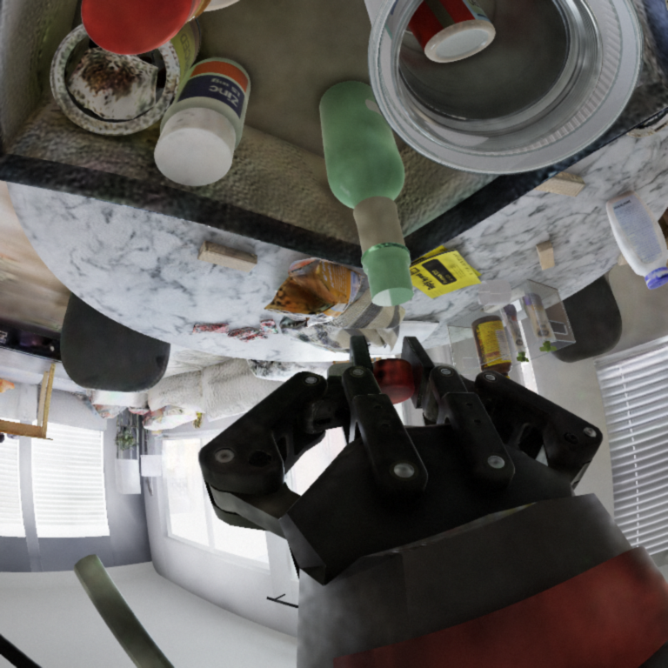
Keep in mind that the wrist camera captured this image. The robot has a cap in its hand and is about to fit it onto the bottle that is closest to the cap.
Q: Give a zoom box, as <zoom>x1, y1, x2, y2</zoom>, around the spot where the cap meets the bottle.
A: <zoom>250, 230, 450, 430</zoom>
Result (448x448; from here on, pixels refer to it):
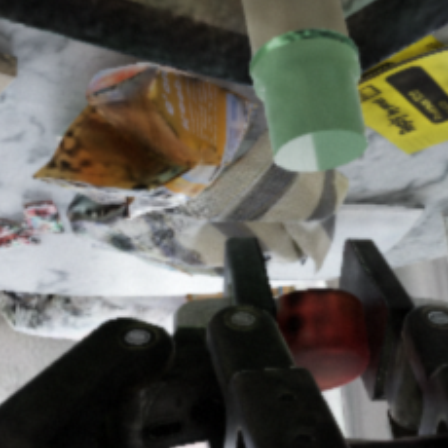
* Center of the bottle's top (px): (321, 152)
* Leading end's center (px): (308, 316)
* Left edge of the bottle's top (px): (273, 160)
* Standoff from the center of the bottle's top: 35.6 mm
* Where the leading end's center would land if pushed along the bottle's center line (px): (285, 165)
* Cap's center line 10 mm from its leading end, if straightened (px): (314, 362)
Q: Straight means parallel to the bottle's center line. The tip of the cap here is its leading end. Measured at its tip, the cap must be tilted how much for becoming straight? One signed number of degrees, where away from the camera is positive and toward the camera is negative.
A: -17°
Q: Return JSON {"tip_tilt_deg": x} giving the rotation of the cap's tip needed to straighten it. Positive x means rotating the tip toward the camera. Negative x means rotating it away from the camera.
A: {"tip_tilt_deg": 17}
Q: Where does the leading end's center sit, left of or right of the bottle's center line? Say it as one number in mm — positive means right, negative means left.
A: -8.5
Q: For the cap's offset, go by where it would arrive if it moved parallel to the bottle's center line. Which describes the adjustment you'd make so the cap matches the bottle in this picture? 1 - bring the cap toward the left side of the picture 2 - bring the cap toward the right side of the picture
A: 2
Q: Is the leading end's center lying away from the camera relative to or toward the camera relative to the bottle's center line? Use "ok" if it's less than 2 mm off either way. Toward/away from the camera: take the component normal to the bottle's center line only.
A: Away
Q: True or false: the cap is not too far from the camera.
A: False
